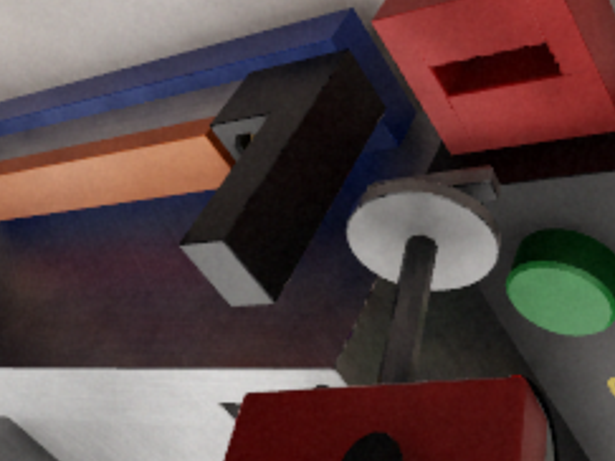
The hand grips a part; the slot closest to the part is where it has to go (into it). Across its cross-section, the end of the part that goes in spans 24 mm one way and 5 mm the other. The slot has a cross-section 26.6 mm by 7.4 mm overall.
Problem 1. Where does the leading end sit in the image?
[434, 178]
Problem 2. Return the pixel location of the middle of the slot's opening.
[494, 71]
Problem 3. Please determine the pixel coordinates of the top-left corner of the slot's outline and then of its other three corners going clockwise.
[430, 67], [546, 43], [561, 74], [447, 95]
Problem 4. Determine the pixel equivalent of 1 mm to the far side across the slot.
3.6
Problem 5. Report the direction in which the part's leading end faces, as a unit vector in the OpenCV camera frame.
[0.15, -0.68, 0.72]
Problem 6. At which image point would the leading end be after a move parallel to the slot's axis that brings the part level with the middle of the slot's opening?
[486, 67]
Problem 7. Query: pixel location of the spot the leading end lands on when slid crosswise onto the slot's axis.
[442, 182]
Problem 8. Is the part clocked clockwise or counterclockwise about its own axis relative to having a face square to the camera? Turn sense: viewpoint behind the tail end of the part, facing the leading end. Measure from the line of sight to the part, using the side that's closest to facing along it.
counterclockwise
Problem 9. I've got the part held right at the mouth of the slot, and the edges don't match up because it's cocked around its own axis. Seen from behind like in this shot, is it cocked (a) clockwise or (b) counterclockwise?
a
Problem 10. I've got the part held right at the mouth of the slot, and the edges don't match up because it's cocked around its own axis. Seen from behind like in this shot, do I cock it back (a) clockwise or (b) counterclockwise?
b
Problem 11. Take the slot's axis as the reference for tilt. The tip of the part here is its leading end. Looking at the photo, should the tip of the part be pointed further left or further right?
It should be pointed further right.
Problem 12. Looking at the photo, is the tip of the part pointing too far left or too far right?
It's pointing too far left.
